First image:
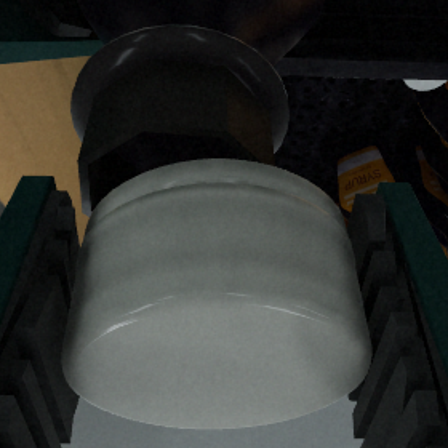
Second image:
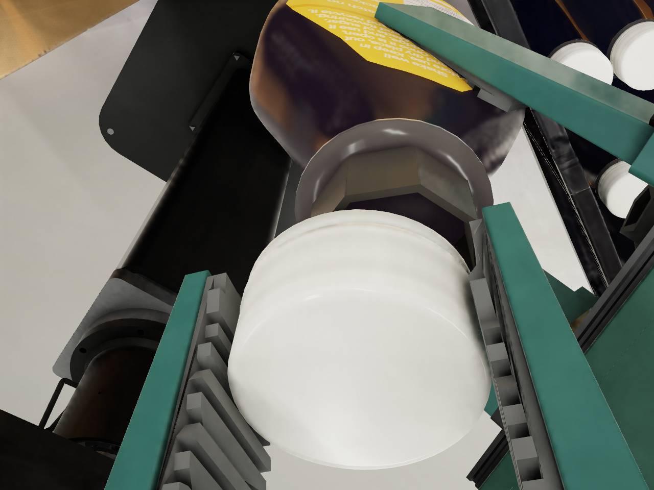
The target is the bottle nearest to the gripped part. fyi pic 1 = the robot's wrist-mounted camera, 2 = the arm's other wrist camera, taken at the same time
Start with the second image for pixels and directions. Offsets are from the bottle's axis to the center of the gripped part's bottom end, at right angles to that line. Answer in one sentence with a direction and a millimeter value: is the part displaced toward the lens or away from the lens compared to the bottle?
It is displaced 1.4 mm away from the lens.

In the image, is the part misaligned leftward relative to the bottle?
Yes

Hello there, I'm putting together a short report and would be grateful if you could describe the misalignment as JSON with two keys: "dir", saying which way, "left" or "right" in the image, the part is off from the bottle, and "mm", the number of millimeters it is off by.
{"dir": "left", "mm": 6.1}

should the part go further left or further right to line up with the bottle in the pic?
further right
